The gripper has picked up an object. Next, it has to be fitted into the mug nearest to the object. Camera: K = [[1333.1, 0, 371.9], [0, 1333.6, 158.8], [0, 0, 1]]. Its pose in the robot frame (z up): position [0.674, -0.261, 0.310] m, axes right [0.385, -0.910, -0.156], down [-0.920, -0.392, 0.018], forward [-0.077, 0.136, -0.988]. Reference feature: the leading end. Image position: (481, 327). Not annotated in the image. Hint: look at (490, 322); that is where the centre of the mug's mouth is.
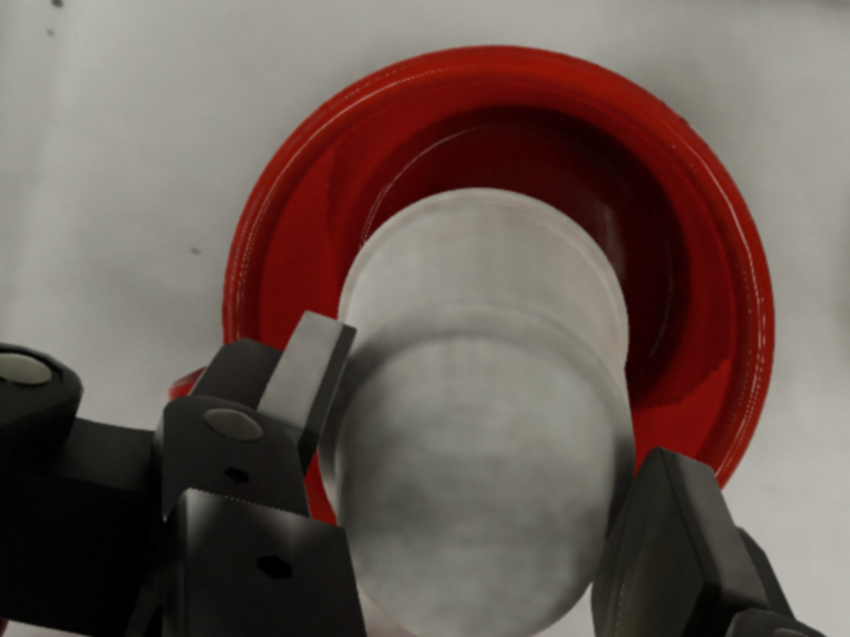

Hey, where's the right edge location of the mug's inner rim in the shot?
(749, 327)

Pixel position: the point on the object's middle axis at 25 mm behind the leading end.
(477, 386)

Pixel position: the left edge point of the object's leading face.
(337, 327)

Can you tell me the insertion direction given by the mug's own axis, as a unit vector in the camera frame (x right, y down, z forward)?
[0.16, -0.02, 0.99]

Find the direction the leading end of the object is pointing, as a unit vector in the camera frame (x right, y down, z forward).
[0.10, -0.20, 0.97]

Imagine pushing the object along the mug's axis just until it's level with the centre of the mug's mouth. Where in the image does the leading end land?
(486, 319)

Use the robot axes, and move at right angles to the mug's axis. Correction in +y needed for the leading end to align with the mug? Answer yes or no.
No

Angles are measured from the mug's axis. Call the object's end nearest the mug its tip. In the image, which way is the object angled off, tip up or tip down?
Tip up

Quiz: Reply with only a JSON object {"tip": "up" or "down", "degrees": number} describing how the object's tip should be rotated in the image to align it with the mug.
{"tip": "down", "degrees": 10.6}

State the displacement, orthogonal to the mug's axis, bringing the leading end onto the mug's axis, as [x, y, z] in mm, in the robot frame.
[-0.2, -0.8, 0.0]

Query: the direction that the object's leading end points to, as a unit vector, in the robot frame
[0.15, 0.12, -0.98]

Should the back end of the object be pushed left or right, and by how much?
Left, 2.9°

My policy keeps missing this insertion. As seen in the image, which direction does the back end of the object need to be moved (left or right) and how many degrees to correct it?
Left, 2.9 degrees

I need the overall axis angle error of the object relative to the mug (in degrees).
11.0
